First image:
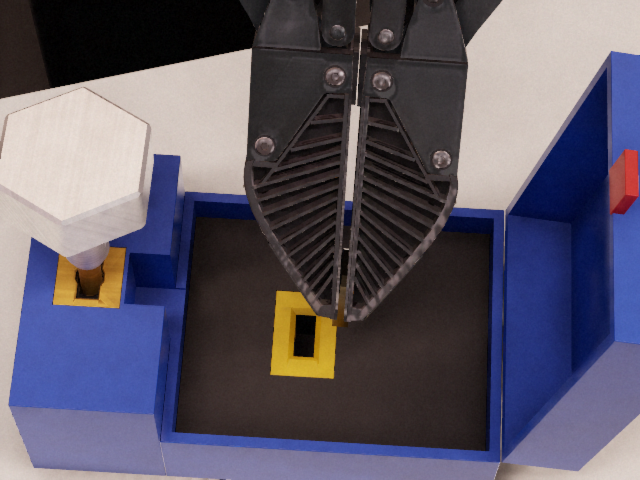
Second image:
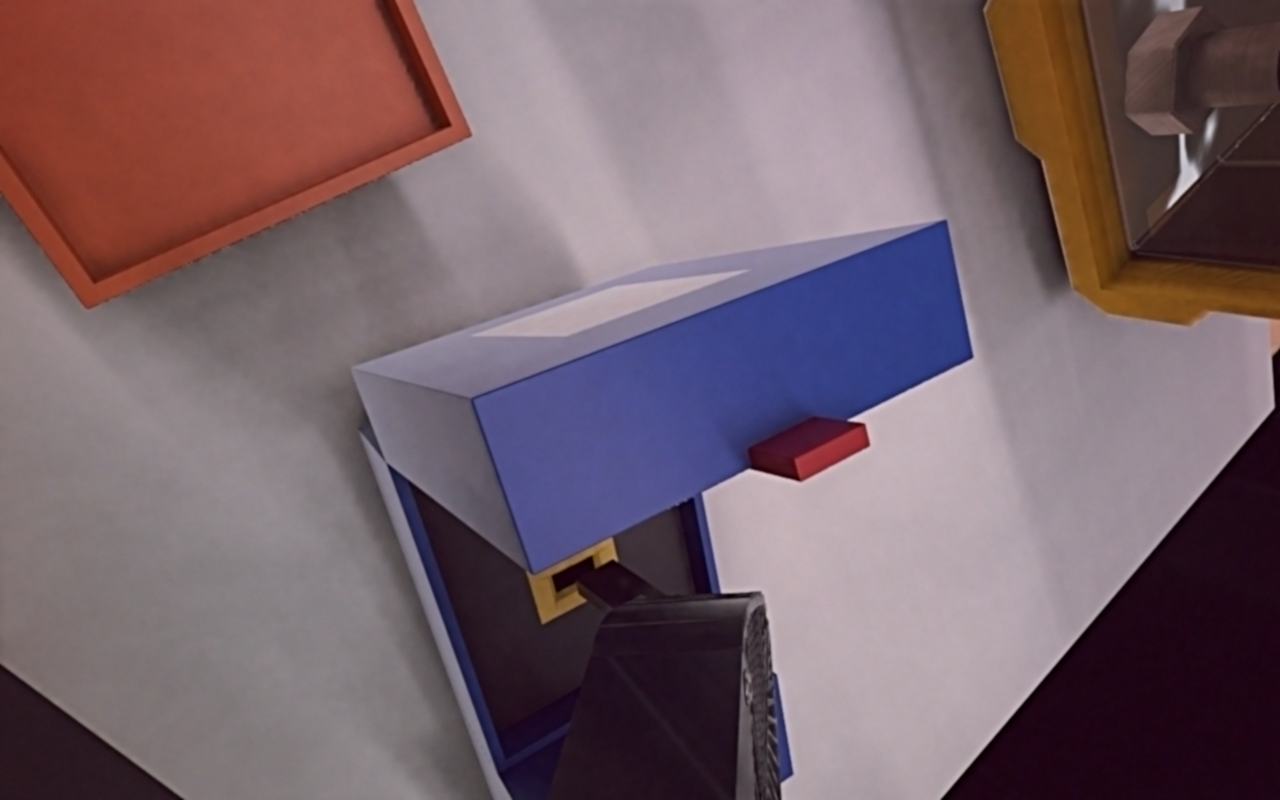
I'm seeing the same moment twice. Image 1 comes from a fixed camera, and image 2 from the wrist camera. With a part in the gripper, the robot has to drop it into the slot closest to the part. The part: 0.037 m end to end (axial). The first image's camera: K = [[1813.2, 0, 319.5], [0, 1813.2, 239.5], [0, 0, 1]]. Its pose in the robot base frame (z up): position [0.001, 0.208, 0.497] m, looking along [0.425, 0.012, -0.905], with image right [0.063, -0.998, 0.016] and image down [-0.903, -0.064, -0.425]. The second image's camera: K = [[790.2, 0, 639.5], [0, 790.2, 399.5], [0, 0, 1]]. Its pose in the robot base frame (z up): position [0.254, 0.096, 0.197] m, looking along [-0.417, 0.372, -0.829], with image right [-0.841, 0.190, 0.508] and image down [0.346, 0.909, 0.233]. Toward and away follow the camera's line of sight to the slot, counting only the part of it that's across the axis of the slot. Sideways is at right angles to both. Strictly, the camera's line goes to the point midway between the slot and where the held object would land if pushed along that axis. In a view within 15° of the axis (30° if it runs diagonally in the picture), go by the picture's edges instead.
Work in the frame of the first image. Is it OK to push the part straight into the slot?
No. Tilt the part's back end 5 deg to the far side, pivoting on its leading end. Shift the part 9.9 mm left and 1.1 mm to the near side. Then push it straight in.

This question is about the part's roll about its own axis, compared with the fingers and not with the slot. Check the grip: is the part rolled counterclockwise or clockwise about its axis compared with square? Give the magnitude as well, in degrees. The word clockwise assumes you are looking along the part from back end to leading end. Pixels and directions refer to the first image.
1 deg clockwise

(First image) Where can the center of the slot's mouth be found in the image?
[304, 333]

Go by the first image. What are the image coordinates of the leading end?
[341, 307]

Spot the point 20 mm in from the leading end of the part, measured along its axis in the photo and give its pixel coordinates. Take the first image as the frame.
[343, 283]

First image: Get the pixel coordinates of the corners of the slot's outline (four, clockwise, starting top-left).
[293, 309], [320, 311], [316, 358], [289, 357]

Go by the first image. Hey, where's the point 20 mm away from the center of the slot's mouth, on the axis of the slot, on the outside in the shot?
[305, 306]

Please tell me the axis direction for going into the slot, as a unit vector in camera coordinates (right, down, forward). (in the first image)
[-0.02, 0.43, 0.90]

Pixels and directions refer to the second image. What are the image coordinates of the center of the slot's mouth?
[576, 576]

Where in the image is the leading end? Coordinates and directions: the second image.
[595, 576]

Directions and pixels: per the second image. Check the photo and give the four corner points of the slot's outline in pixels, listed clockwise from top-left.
[549, 576], [596, 553], [602, 576], [556, 600]

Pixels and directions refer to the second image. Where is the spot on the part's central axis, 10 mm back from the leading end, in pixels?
[618, 591]

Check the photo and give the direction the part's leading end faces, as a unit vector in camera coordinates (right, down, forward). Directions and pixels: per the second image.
[-0.58, -0.19, 0.79]

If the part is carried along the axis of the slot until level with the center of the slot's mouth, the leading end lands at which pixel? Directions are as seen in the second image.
[564, 547]

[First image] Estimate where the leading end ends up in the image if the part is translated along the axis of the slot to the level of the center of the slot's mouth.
[339, 332]
